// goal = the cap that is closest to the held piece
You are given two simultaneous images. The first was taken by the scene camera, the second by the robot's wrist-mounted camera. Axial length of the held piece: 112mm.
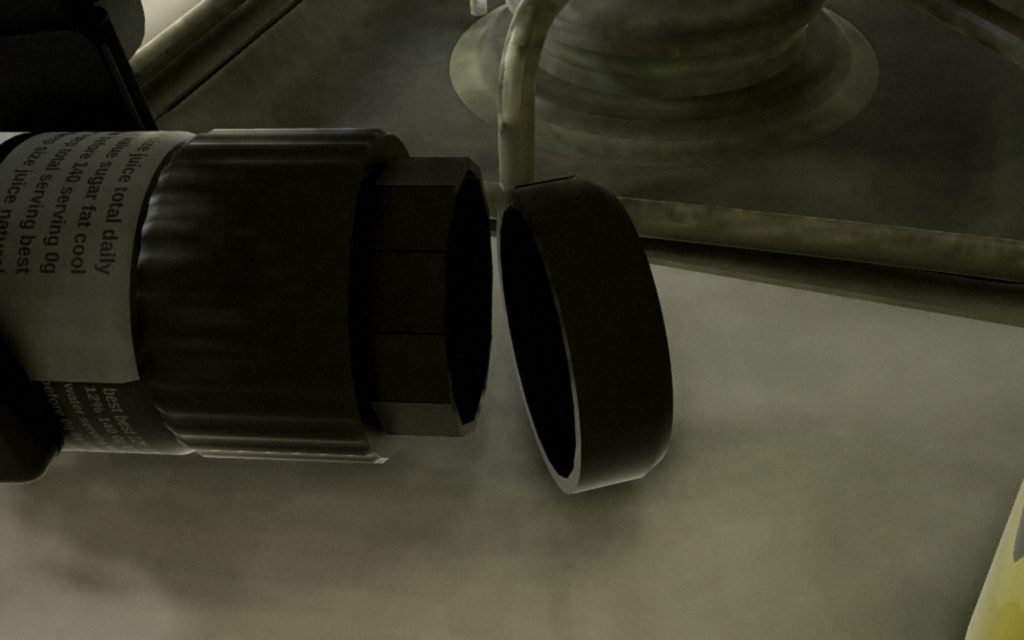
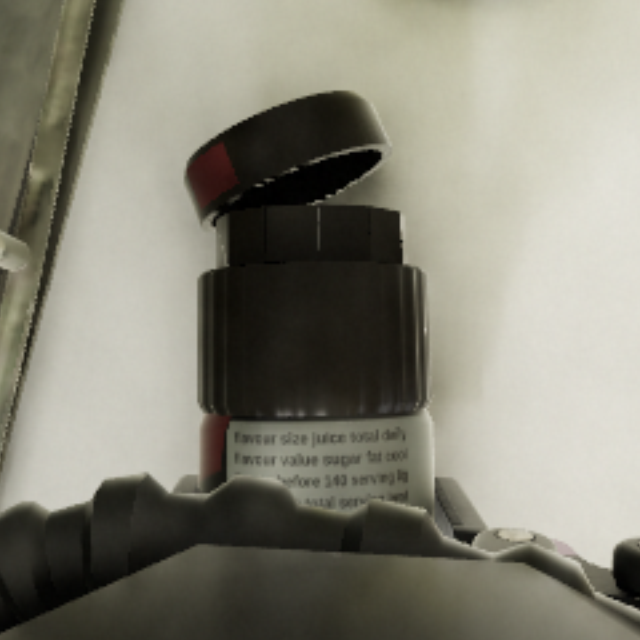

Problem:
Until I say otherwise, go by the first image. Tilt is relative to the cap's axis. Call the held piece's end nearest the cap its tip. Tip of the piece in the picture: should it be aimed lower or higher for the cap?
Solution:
higher
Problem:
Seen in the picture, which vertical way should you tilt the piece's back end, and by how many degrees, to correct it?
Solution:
Down, 12°
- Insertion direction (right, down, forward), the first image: [0.97, -0.20, 0.17]
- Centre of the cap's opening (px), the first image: [534, 342]
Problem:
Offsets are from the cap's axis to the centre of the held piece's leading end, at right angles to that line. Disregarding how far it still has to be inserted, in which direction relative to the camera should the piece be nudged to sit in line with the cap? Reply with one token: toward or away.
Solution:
away
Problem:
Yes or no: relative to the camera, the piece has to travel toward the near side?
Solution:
No
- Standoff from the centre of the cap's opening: 8 mm
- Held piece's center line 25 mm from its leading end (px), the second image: [314, 352]
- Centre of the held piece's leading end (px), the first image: [472, 298]
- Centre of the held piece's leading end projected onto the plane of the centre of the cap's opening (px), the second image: [295, 181]
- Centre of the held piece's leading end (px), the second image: [311, 219]
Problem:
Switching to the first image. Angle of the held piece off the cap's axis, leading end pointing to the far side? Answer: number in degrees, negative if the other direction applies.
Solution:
-18
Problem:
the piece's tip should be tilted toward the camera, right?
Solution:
no
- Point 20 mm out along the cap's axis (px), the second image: [336, 282]
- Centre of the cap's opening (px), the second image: [298, 190]
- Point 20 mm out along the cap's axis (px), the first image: [388, 373]
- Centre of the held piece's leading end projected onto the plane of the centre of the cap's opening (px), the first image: [531, 286]
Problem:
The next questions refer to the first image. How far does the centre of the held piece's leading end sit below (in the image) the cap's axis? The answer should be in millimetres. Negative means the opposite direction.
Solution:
-7
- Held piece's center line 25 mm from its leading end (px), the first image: [284, 295]
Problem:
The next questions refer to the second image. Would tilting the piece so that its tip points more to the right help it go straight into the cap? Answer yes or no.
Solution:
no
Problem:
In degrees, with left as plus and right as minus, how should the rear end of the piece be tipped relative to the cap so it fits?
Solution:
-21°
